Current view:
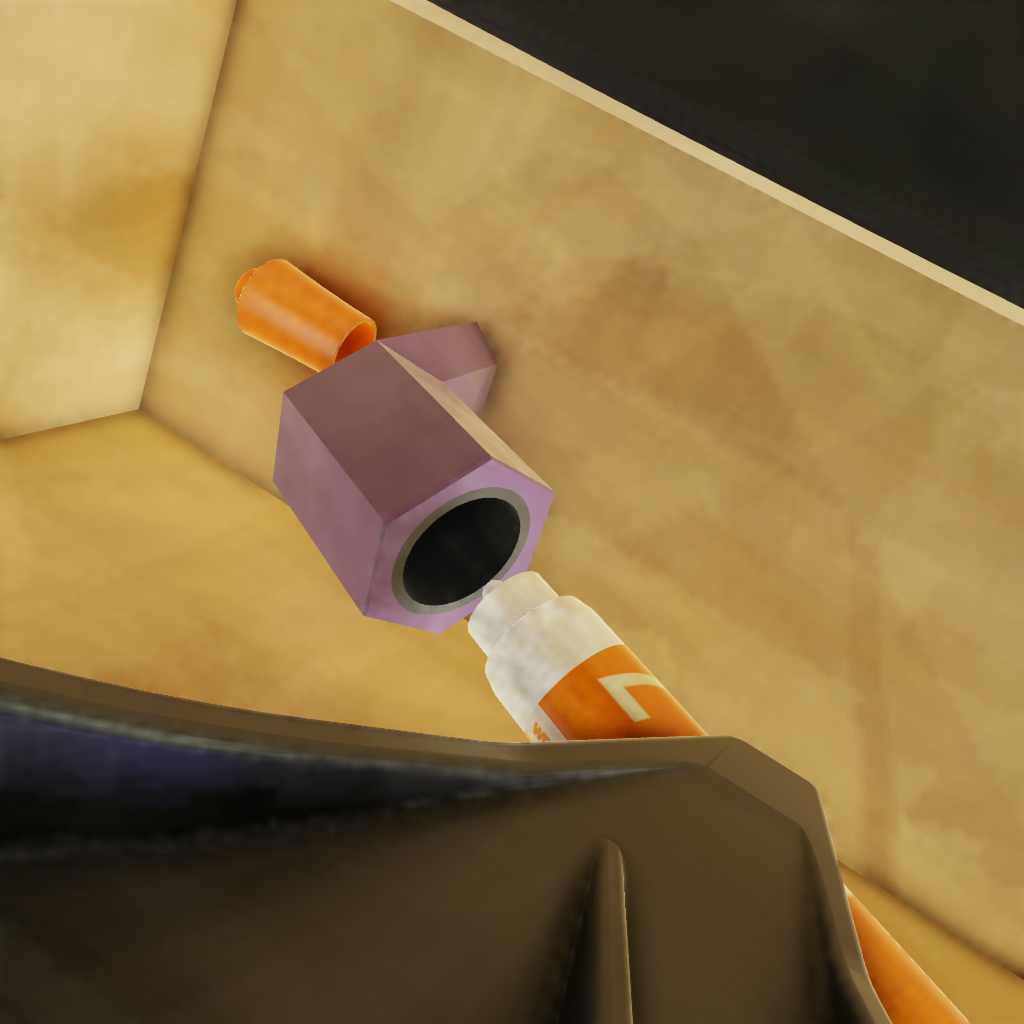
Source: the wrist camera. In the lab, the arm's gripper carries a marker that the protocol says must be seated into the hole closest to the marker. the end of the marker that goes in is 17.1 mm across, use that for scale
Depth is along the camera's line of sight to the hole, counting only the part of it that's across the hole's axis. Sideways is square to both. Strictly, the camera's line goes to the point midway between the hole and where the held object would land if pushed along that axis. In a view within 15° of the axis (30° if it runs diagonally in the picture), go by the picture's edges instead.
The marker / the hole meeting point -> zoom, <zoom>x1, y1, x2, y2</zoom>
<zoom>250, 360, 730, 840</zoom>
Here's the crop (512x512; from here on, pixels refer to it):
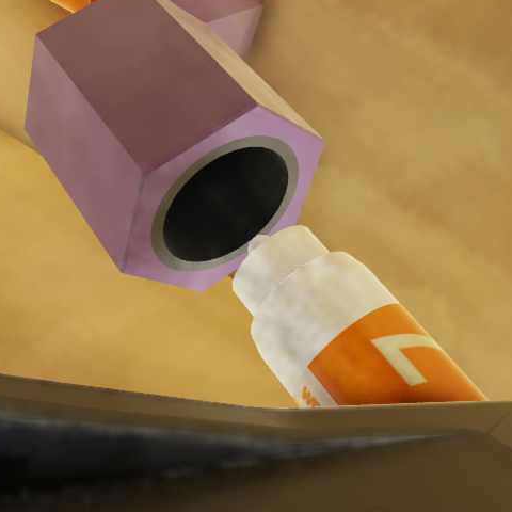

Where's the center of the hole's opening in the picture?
[228, 206]

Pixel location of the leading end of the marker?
[253, 239]

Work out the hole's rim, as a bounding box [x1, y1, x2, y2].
[163, 146, 288, 261]

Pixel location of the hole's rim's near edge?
[198, 170]

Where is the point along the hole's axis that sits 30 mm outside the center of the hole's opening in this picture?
[355, 358]

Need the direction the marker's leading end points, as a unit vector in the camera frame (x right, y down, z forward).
[-0.59, -0.65, 0.48]

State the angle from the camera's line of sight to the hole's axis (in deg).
54°

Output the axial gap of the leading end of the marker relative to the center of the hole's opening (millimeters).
10 mm

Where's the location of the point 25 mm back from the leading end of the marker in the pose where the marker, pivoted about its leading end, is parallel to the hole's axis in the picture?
[371, 379]

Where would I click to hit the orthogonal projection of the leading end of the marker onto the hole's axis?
[267, 252]

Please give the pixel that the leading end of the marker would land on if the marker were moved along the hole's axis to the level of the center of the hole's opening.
[214, 191]

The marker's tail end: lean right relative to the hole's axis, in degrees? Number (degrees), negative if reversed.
0

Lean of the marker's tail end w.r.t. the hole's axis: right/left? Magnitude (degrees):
0°

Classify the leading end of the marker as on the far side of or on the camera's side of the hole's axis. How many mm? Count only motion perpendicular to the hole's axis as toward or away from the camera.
camera's side, 5 mm

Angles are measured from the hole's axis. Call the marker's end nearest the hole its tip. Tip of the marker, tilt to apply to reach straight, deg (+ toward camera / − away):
-7°
